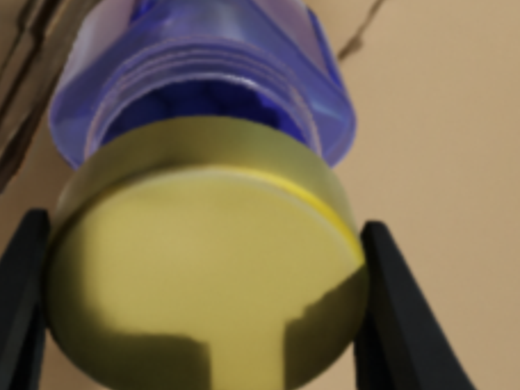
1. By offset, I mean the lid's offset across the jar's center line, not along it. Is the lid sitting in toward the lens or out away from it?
in
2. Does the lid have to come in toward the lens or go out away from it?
out
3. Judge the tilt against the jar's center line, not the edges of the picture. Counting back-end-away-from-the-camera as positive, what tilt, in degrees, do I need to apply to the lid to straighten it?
-4 degrees
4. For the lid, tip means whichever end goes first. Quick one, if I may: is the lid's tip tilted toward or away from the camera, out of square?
Toward
